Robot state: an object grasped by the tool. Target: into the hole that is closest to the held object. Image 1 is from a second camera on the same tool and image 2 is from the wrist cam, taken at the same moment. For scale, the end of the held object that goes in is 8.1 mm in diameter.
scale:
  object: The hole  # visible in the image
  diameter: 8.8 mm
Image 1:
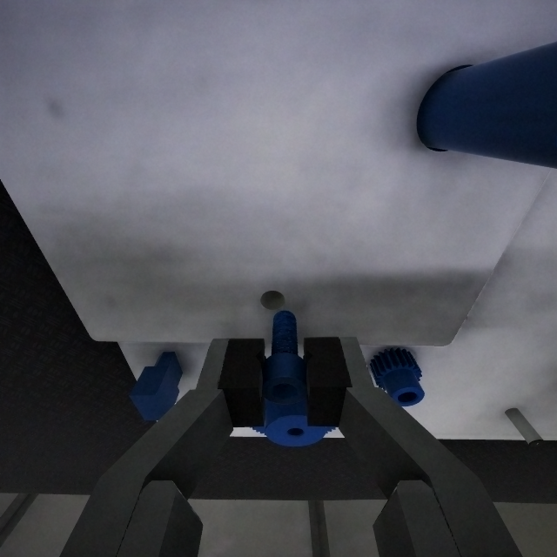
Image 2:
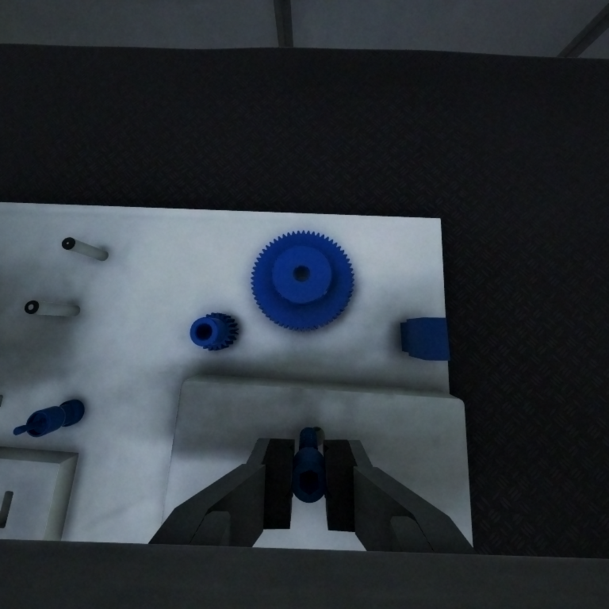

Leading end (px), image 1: (284, 319)
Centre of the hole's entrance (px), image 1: (272, 300)
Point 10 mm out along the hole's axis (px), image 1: (271, 319)
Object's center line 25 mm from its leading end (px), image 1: (284, 382)
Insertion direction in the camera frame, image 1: [0.01, -0.54, 0.84]
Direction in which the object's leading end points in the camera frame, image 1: [0.02, -0.55, 0.83]
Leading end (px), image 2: (308, 435)
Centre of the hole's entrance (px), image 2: (316, 436)
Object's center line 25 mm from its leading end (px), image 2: (308, 475)
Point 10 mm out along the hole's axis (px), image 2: (317, 449)
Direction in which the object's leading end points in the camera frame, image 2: [0.01, 0.15, 0.99]
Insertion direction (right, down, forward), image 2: [0.02, 0.14, 0.99]
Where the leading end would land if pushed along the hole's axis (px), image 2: (308, 428)
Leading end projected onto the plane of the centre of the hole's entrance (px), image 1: (284, 308)

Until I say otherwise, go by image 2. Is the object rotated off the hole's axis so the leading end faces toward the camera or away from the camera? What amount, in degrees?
0 deg

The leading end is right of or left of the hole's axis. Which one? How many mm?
Left, 4.2 mm

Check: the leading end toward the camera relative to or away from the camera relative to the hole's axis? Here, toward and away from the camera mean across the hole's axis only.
Toward

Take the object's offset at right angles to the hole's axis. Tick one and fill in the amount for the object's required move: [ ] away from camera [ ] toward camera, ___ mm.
Away from camera, 3.8 mm

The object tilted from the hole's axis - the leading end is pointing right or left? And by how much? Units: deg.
Left, 1 deg

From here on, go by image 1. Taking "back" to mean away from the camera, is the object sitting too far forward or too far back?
too far back

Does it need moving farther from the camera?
No.

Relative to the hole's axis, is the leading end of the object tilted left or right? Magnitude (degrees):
Right, 1 deg
